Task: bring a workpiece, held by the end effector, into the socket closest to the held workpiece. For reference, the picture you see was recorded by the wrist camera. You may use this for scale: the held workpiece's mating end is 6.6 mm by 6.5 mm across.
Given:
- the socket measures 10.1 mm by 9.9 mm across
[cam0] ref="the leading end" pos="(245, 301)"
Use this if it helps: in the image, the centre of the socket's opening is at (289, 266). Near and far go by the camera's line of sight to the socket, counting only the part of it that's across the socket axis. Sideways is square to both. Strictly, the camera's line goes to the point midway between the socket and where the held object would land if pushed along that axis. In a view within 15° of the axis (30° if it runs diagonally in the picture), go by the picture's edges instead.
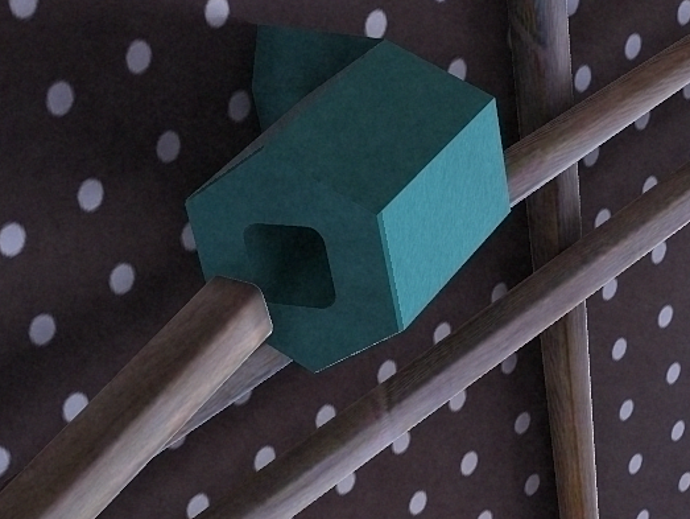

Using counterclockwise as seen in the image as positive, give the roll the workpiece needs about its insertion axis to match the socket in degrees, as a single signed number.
3

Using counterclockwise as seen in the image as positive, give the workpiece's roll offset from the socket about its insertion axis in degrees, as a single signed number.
-3

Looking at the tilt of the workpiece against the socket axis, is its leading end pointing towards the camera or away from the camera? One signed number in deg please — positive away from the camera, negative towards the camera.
-10

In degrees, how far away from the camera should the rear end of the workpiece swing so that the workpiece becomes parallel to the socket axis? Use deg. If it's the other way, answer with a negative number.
-10

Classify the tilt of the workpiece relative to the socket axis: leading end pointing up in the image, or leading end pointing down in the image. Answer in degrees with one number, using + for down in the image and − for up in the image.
-1

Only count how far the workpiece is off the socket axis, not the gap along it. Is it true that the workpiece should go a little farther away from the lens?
Yes

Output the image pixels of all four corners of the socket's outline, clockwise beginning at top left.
(239, 222), (321, 227), (339, 310), (259, 301)

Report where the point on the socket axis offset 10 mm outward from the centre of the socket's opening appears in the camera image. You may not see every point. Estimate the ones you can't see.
(238, 315)

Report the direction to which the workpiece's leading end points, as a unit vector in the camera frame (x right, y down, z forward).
[0.65, -0.65, 0.40]

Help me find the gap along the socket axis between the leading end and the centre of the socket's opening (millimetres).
11.1 mm

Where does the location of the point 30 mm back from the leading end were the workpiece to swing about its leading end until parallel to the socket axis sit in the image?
(66, 475)

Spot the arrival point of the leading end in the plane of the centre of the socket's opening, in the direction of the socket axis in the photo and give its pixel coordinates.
(301, 246)
